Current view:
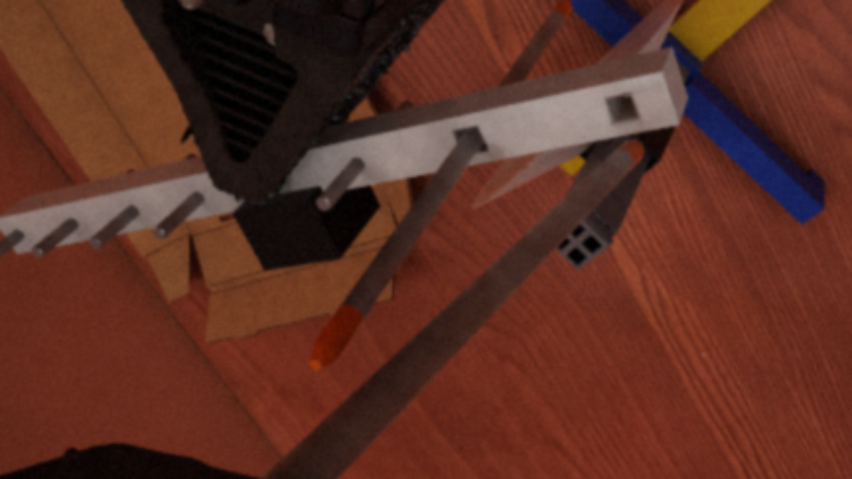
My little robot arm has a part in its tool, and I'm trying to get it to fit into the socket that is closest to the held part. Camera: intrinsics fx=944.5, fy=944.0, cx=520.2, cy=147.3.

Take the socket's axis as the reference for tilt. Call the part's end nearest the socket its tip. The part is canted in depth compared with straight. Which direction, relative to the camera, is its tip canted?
Away from the camera
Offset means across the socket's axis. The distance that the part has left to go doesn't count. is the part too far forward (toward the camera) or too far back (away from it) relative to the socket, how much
too far back, 6 mm
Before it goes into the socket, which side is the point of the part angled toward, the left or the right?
It's angled toward the right.
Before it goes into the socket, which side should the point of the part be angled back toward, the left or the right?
It should be angled back toward the left.
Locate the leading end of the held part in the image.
(637, 146)
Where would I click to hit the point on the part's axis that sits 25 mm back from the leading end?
(608, 174)
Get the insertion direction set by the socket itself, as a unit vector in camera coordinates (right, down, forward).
[0.29, -0.46, 0.84]
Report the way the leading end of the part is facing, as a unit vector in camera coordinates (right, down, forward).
[0.35, -0.24, 0.91]
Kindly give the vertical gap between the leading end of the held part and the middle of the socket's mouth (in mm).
2
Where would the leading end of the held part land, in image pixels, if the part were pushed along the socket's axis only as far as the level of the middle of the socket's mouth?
(639, 141)
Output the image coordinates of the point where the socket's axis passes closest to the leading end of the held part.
(619, 113)
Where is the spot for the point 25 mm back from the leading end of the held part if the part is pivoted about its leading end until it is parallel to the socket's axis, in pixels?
(615, 201)
